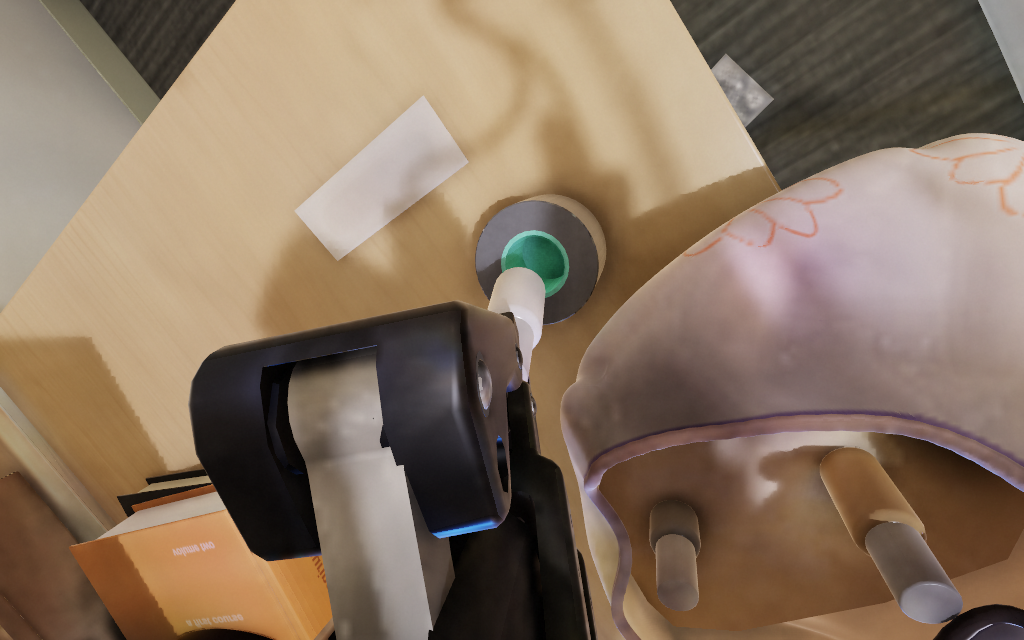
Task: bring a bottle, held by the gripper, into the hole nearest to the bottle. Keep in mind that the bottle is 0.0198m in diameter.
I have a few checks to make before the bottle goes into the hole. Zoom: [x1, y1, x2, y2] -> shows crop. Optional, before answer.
[450, 180, 610, 340]
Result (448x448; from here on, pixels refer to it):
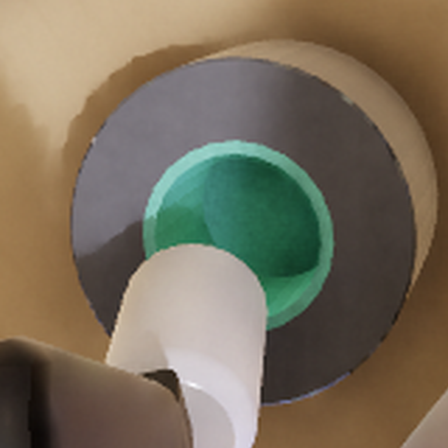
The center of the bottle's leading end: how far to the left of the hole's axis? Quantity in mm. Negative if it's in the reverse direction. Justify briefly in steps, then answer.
Leading end at (196,305), hole at (236,239)
Gap along the axis ≈ 20.2 mm
Pushed straight in, it lands at (229,272)
Its miss has a component of 6.1 px to the left
Scale that way ≈ 6.41 px/mm
Offset = 6.1 / 6.41 = 1.0 mm
=> +1.0
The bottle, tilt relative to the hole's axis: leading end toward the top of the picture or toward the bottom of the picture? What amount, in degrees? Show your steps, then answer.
Leading end at (196,305)
20 mm back along its center line: (182,378)
If it were straight, that would be at (155,345)
The difference has a component of 31.6 px toward the bottom of the picture
At about 7.54 px/mm, that's 31.6 / 7.54 = 4.2 mm
Its rear end leans asin(4.2 / 20) = 12° that way, so its leading end points toward the top of the picture
=> 12 degrees up
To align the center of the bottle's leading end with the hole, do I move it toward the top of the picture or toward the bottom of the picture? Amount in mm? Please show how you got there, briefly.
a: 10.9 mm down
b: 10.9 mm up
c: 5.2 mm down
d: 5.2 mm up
Leading end at (196,305), hole at (236,239)
Gap along the axis ≈ 20.2 mm
Pushed straight in, it lands at (229,272)
Its miss has a component of 33.3 px toward the bottom of the picture
Scale that way ≈ 6.44 px/mm
Offset = 33.3 / 6.44 = 5.2 mm
=> d
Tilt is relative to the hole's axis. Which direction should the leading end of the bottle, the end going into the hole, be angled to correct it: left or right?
right
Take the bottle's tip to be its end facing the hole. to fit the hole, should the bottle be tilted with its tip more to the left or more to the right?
right
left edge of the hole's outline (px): (154,234)
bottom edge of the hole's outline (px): (235,322)
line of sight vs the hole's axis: 18 degrees
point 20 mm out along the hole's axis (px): (203,269)
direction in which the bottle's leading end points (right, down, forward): [0.10, -0.51, 0.85]
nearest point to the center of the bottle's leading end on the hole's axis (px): (203,270)
